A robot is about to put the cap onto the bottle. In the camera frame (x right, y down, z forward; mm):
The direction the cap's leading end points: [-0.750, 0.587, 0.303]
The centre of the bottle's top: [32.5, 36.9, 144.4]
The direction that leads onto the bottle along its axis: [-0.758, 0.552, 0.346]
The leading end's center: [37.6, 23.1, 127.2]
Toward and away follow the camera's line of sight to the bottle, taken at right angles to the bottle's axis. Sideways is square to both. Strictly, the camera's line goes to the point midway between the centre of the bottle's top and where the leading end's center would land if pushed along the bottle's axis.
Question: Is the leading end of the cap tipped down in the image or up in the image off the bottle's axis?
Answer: down

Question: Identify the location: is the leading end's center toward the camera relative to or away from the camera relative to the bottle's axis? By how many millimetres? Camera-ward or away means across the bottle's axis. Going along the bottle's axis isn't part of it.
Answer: toward, 13.9 mm

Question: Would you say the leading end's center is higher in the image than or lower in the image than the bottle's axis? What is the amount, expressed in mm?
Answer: higher, 3.9 mm

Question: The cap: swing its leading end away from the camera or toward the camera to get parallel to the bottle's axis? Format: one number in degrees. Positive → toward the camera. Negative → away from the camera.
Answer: -2
